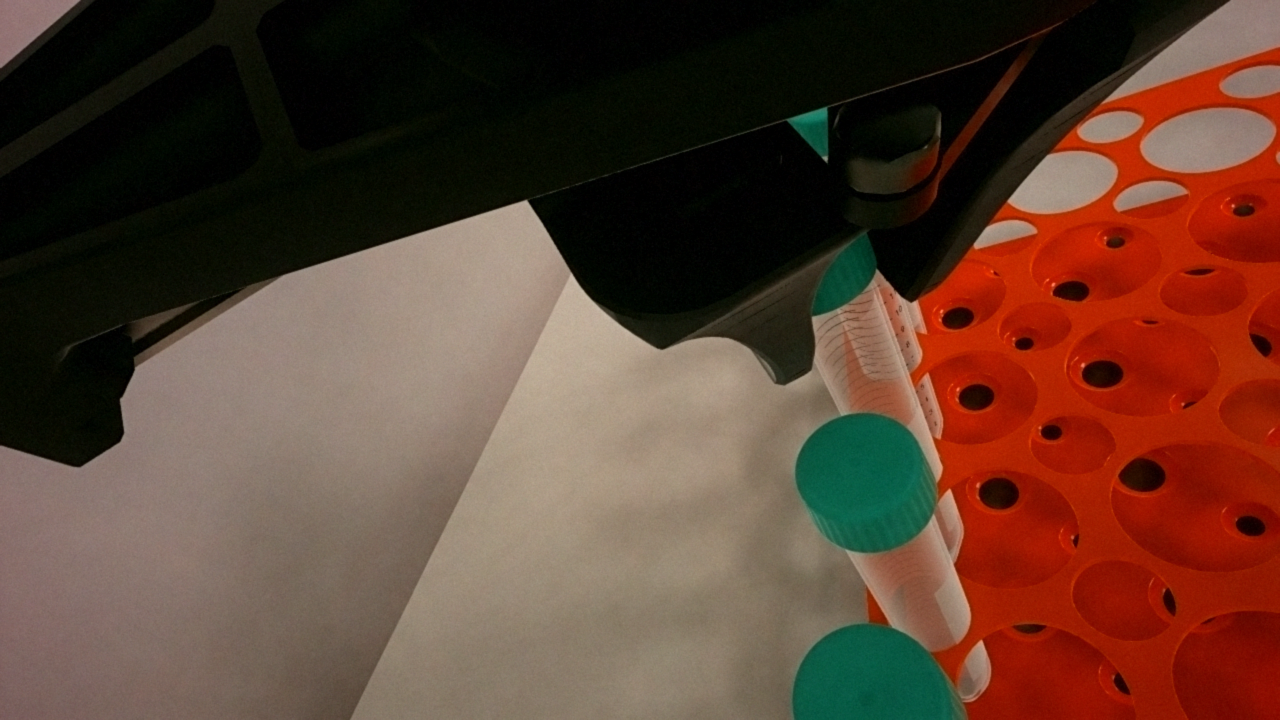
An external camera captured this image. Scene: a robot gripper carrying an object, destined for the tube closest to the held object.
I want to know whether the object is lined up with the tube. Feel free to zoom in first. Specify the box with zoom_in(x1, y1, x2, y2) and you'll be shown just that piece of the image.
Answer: zoom_in(730, 190, 940, 400)
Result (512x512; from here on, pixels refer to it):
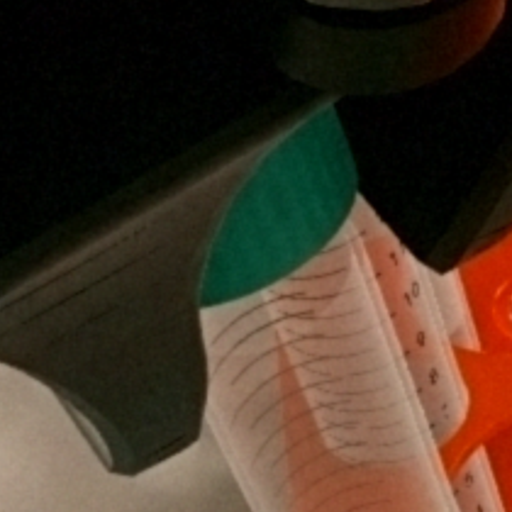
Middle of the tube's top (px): x=254, y=274
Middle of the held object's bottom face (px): x=211, y=214
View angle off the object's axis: 54°
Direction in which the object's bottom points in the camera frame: [0.42, 0.69, 0.59]
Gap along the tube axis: 12 mm
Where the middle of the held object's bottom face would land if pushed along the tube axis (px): x=255, y=317
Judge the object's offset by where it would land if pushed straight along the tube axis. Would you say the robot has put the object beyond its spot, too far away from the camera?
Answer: No
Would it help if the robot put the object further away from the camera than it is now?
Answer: Yes
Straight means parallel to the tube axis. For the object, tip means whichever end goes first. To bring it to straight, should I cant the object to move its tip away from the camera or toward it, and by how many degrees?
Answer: Tip away from the camera, 5°
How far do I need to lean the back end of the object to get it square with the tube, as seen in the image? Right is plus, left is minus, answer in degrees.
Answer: -3°
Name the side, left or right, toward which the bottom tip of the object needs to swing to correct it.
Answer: right
